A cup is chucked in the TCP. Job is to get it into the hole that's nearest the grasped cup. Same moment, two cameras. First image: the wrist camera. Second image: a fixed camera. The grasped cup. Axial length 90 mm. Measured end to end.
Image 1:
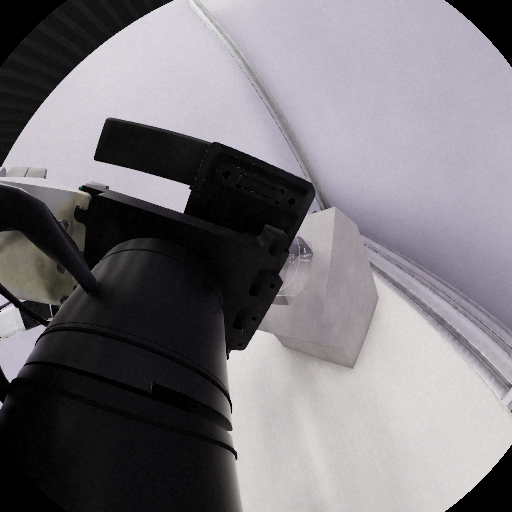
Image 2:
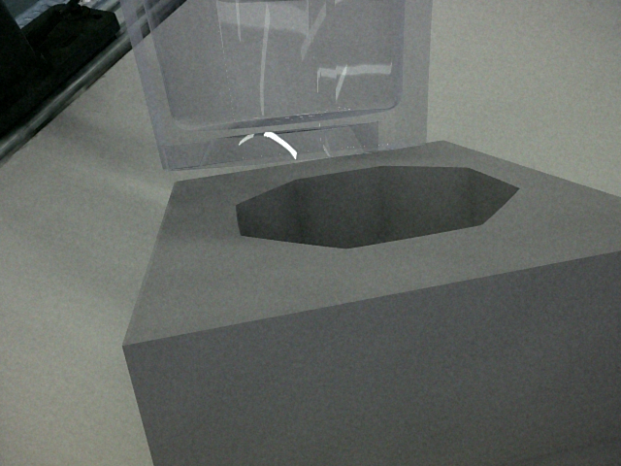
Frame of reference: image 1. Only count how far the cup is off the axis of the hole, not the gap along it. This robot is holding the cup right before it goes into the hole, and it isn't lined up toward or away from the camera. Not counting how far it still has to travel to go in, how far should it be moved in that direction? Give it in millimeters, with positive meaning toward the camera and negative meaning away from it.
-17 mm

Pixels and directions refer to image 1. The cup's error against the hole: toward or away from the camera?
Toward

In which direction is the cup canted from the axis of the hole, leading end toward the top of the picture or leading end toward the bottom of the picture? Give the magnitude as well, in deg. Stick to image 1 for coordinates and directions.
Up, 9°

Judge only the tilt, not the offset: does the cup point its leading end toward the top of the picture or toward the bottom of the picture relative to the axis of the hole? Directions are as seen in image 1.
Up

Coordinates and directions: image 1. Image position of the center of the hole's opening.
x=284, y=270

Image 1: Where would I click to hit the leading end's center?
x=287, y=261

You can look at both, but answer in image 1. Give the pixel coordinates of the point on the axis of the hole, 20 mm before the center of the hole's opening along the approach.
x=269, y=263

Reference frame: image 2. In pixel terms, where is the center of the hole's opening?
x=368, y=197

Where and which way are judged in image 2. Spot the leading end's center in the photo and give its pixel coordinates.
x=292, y=157

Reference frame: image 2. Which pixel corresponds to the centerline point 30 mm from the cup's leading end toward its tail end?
x=279, y=32

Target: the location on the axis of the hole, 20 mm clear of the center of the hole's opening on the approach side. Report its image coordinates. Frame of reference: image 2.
x=361, y=122

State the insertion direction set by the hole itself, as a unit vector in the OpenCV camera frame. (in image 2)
[0.12, 0.94, 0.32]

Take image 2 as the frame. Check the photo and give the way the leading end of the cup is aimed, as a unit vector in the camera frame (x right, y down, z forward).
[0.10, 0.98, 0.17]

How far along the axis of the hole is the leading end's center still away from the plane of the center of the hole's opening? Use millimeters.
14 mm

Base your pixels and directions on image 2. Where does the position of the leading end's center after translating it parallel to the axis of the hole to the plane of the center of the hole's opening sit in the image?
x=300, y=211

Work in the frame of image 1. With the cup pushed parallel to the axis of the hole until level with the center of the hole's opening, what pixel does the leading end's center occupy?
x=298, y=266
